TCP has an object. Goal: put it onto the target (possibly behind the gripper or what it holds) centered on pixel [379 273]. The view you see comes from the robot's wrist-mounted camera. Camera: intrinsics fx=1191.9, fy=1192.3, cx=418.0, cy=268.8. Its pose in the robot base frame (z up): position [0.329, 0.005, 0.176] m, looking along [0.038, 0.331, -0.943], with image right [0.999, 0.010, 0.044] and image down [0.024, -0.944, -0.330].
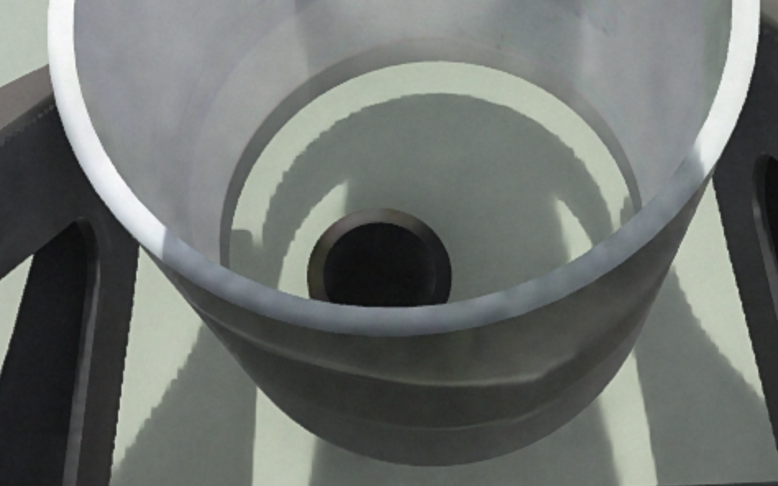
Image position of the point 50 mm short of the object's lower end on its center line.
(404, 43)
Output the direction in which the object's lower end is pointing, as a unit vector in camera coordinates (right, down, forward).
[0.06, 0.31, 0.95]
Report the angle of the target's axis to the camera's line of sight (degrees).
19 degrees
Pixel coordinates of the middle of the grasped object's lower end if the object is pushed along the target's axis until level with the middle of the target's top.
(430, 255)
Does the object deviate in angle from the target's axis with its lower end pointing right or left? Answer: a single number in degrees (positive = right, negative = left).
6
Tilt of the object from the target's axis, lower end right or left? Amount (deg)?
Right, 6 degrees
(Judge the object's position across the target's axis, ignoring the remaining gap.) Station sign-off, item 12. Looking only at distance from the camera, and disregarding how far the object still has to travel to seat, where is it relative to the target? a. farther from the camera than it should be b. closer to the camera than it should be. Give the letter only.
a
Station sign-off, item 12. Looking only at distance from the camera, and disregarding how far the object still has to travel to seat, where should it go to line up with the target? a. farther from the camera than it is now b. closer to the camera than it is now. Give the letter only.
b
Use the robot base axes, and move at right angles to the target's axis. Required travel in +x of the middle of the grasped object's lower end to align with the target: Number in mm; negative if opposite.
-6.4
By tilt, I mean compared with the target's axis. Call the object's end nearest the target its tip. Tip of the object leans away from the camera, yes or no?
Yes
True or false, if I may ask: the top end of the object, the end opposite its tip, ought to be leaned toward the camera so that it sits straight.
False
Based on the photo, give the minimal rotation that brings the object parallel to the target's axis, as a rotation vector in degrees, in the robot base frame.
[-1, 6, 0]
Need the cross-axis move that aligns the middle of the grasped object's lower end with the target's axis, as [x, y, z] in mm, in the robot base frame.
[-6.4, -2.6, 0.0]
